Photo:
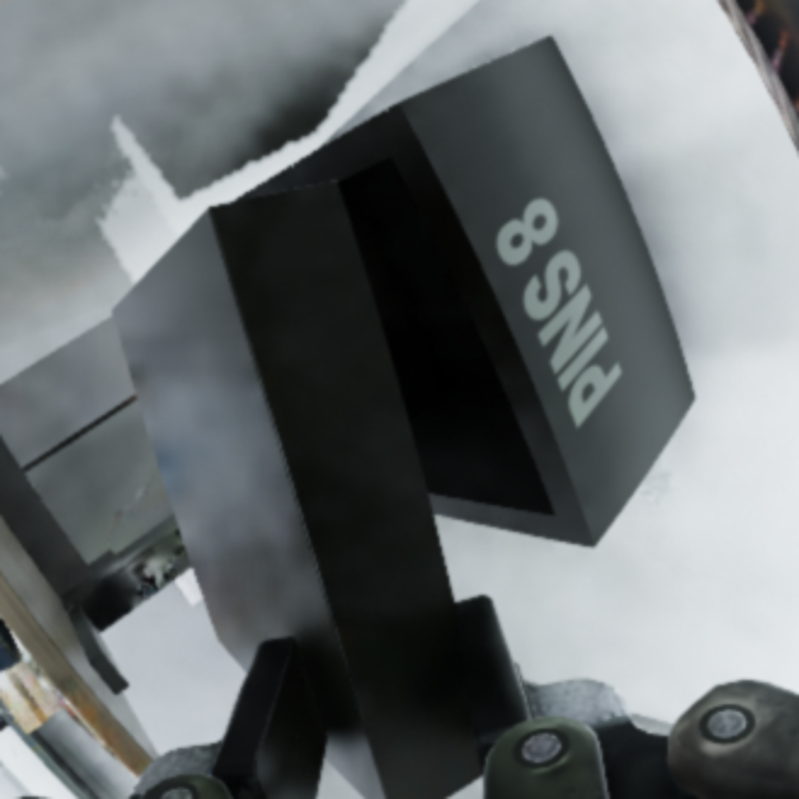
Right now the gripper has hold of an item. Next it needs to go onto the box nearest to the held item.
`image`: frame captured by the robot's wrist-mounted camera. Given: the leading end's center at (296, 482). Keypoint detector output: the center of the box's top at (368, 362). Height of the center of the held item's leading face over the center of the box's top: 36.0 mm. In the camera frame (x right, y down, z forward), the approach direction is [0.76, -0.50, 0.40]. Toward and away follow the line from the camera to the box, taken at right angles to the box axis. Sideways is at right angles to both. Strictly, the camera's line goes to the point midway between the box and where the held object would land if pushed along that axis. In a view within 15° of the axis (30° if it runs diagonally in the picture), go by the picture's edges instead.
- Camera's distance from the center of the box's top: 16.0 cm
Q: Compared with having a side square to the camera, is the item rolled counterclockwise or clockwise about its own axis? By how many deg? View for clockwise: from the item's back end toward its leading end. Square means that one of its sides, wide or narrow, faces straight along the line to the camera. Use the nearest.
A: Clockwise, 15°
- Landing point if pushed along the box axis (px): (410, 389)
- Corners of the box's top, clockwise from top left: (195, 227), (396, 102), (596, 549), (348, 496)
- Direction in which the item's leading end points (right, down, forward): [0.90, -0.27, 0.35]
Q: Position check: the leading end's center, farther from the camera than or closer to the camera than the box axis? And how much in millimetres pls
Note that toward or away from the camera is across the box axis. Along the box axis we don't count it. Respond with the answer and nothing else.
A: Closer, 7.5 mm
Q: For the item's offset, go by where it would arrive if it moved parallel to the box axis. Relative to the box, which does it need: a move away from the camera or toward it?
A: away
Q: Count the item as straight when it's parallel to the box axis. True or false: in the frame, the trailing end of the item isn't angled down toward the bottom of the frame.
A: True
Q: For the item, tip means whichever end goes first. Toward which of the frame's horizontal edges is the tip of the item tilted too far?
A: Toward the bottom edge
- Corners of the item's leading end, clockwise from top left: (174, 292), (336, 178), (490, 771), (275, 617)
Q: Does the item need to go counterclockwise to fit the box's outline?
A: No
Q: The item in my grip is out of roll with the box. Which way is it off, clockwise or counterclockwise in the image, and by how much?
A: Counterclockwise, by 3°.
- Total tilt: 16°
